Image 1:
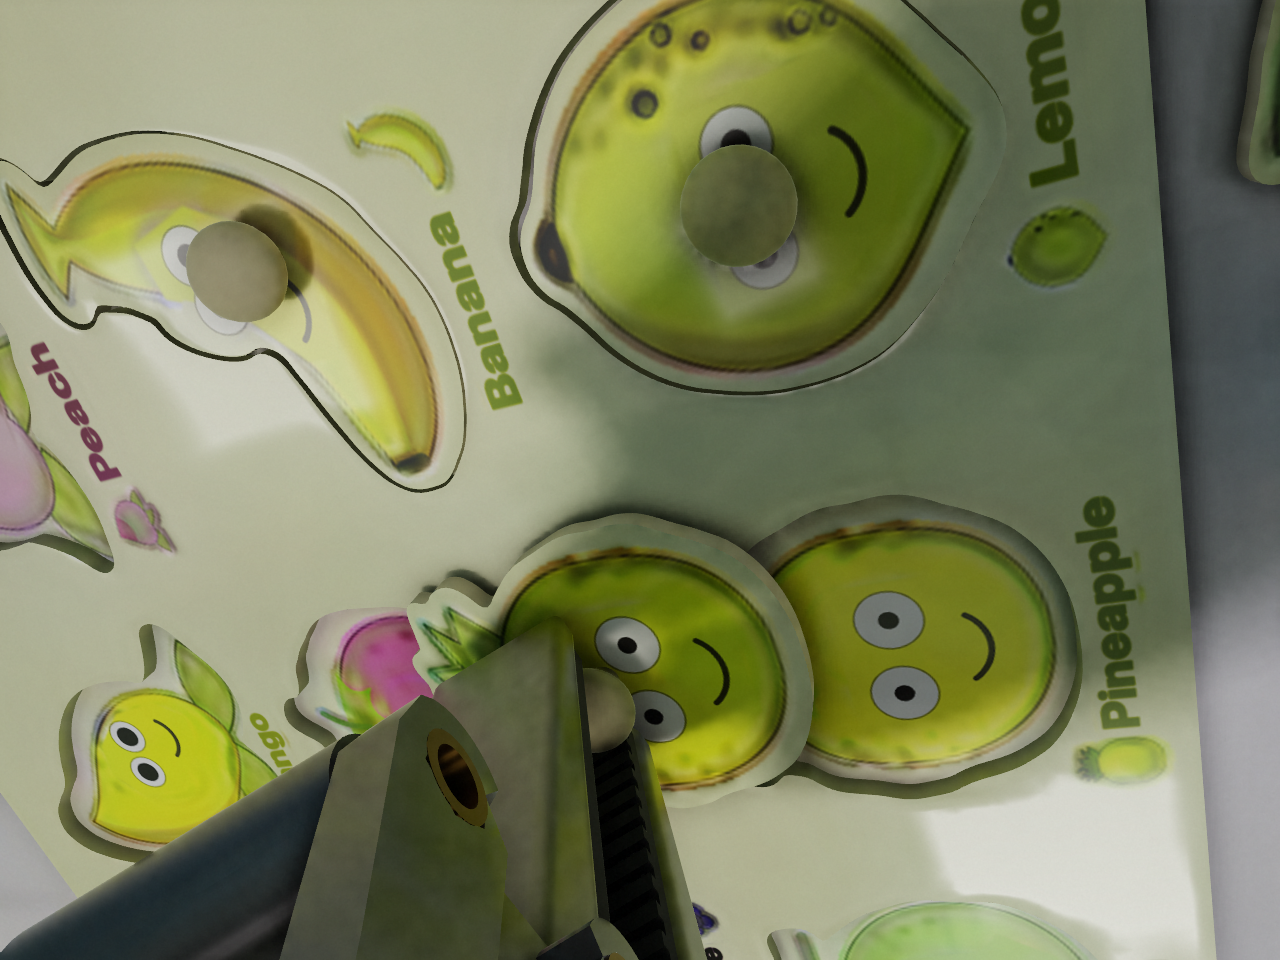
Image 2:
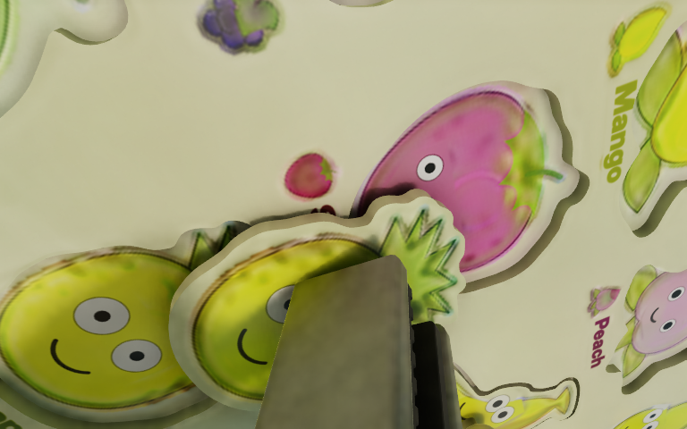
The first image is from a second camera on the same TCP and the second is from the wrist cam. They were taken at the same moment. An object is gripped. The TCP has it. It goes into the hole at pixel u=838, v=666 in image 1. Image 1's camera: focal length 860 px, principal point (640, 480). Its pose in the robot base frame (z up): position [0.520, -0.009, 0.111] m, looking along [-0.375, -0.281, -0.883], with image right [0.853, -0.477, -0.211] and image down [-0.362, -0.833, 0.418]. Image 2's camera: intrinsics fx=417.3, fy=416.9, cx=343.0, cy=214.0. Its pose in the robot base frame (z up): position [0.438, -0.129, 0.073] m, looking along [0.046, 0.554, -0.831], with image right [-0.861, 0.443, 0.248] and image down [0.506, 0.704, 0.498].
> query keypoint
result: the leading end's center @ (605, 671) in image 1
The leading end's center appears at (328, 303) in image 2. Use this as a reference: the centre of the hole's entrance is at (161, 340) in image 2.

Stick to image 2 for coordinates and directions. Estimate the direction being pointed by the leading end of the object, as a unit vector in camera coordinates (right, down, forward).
[-0.28, -0.49, 0.83]

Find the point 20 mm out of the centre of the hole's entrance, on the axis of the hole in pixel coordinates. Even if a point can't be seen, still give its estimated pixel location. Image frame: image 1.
(836, 763)

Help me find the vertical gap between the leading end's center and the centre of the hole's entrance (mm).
2

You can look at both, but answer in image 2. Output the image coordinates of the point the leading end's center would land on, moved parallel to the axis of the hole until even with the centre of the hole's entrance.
(326, 297)

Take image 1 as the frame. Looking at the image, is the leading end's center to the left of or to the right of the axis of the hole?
Left

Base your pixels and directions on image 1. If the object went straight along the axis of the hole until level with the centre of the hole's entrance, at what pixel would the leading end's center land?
(608, 663)

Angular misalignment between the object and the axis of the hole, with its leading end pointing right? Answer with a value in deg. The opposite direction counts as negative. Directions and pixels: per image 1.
+2

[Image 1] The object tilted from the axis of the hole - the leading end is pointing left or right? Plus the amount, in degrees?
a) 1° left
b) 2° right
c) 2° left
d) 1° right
b

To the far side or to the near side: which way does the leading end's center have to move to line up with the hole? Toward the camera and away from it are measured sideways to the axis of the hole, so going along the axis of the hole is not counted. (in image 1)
Near side

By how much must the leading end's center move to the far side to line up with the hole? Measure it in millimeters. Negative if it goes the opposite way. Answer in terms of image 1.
-10

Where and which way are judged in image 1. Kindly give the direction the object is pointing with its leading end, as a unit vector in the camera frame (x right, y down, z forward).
[0.24, -0.42, 0.88]

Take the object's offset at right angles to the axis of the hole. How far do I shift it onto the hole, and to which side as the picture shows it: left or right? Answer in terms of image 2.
34 mm to the left
